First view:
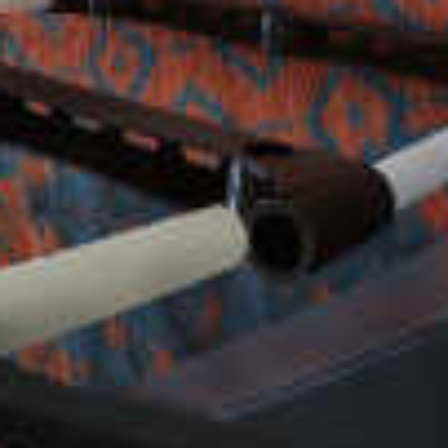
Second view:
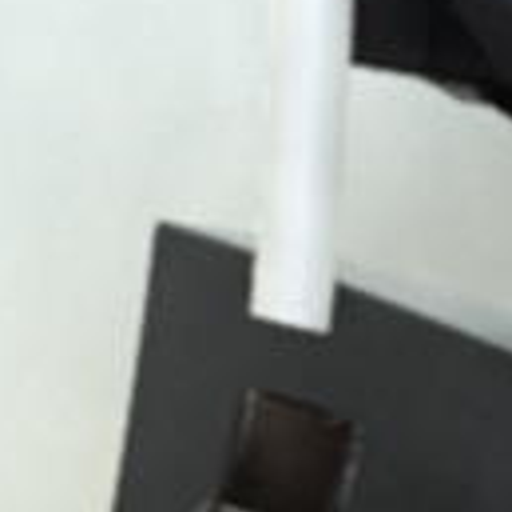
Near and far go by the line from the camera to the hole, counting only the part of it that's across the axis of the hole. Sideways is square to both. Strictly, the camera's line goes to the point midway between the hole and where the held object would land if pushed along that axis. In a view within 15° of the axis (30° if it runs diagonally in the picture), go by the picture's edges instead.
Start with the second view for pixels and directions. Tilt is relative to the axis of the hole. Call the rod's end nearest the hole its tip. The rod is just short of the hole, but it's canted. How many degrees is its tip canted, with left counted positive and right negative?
-3°

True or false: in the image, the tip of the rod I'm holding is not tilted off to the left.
True

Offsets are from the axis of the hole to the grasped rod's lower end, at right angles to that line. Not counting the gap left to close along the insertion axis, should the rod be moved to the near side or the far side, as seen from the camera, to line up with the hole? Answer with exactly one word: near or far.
far

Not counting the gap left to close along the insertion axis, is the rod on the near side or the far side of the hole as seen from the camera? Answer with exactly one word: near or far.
near

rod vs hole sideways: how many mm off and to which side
4.6 mm, left
